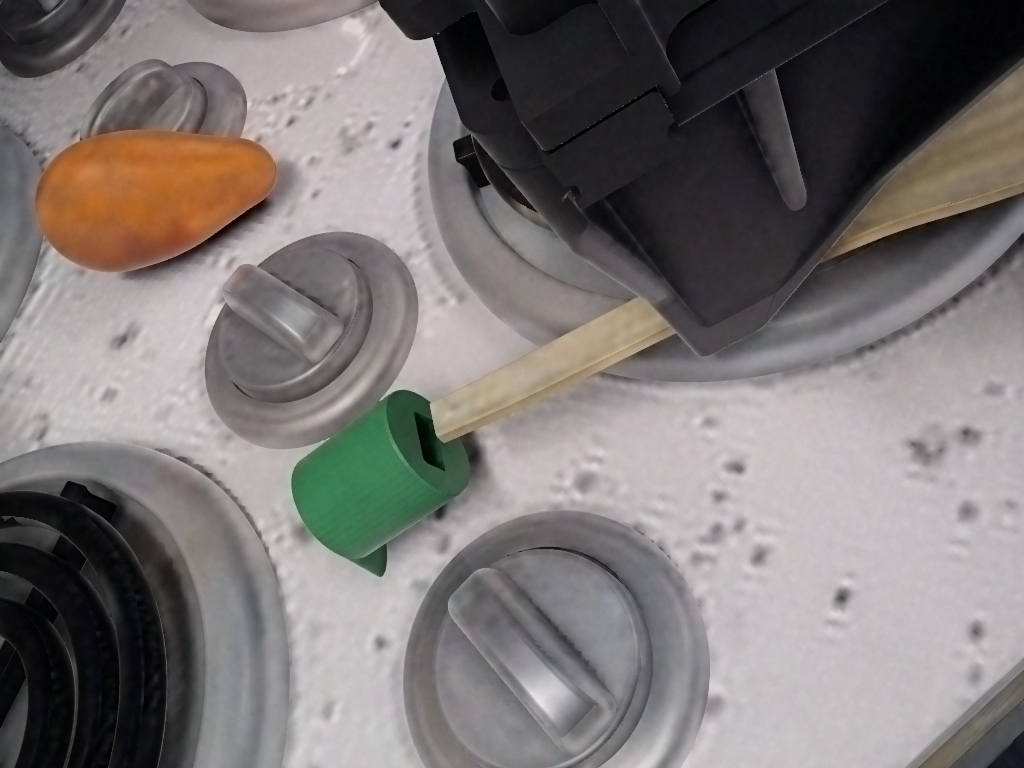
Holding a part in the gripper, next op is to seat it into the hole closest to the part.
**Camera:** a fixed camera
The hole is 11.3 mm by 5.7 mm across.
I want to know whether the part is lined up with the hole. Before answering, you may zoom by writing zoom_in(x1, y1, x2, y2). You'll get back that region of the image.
zoom_in(340, 350, 550, 560)
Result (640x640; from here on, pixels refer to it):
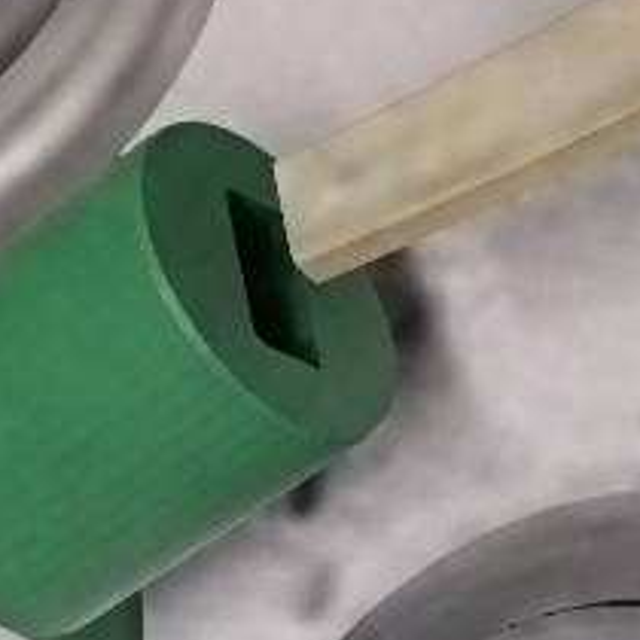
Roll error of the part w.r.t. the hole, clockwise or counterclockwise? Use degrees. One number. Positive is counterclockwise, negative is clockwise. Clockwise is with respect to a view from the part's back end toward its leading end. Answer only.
-2
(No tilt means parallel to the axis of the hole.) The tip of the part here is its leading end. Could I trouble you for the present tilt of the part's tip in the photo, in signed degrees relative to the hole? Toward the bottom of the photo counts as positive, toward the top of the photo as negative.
-8°
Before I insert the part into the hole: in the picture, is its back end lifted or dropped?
Dropped
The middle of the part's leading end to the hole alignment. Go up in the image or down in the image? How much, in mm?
Down, 1.9 mm
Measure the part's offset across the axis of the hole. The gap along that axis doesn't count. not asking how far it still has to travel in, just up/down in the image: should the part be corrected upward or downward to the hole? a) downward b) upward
a
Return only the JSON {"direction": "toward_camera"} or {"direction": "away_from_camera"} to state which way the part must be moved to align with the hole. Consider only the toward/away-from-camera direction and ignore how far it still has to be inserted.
{"direction": "away_from_camera"}
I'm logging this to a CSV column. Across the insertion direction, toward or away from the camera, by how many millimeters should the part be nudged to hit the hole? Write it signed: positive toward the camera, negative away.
-1.8
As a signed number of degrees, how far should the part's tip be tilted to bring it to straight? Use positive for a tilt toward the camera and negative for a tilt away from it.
-9°
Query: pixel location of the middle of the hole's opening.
[272, 276]
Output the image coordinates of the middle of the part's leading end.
[294, 221]
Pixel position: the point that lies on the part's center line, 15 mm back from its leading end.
[523, 107]
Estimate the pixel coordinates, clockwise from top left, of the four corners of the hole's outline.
[223, 183], [288, 218], [322, 371], [255, 339]
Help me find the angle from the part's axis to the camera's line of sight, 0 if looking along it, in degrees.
72°
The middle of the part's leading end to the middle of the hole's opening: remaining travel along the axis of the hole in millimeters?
4.1 mm
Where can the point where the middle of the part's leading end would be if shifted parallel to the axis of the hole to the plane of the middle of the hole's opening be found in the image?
[242, 258]
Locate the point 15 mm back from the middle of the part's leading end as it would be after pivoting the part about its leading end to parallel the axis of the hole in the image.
[492, 82]
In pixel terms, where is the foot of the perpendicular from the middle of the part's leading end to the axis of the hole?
[324, 240]
